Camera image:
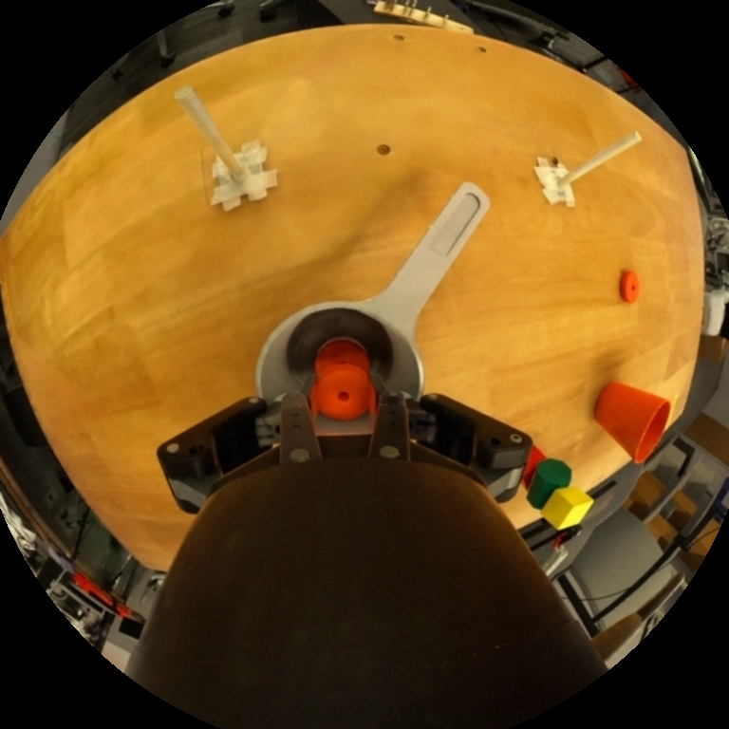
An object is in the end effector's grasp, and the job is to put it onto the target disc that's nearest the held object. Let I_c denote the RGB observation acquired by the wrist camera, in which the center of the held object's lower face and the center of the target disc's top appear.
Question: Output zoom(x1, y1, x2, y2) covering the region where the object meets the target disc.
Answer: zoom(260, 280, 420, 440)
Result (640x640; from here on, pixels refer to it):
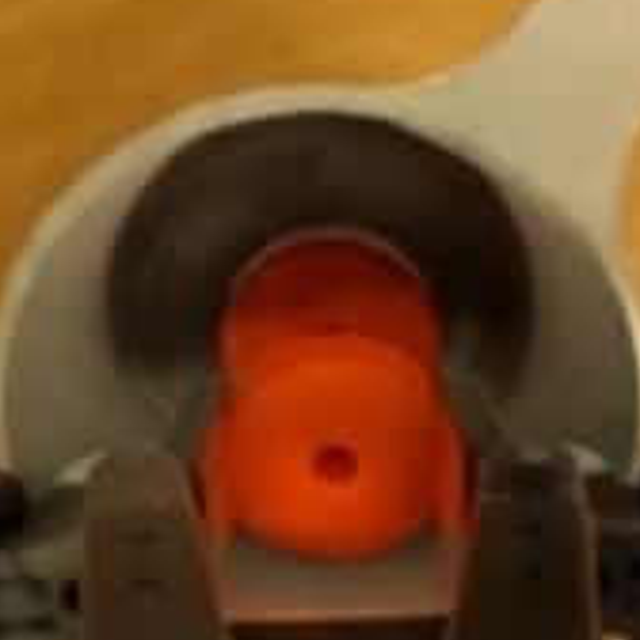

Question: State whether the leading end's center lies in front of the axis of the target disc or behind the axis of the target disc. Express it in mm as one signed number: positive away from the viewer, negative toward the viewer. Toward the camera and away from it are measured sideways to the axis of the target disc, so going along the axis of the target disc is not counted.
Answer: 12.2

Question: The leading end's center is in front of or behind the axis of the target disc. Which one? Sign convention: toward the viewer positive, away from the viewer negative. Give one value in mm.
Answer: -12.2

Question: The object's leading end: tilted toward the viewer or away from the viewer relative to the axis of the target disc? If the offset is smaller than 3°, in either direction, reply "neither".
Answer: toward

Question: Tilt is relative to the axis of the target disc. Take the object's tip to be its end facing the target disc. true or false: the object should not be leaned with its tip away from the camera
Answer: false

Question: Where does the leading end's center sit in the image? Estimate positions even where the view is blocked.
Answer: (332, 433)

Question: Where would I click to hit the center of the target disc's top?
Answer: (330, 347)

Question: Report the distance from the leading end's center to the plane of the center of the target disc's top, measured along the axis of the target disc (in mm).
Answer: 7.6

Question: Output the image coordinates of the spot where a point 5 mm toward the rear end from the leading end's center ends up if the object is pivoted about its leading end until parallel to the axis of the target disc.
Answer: (333, 446)

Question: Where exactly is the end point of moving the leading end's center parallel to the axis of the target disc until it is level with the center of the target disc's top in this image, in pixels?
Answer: (331, 415)
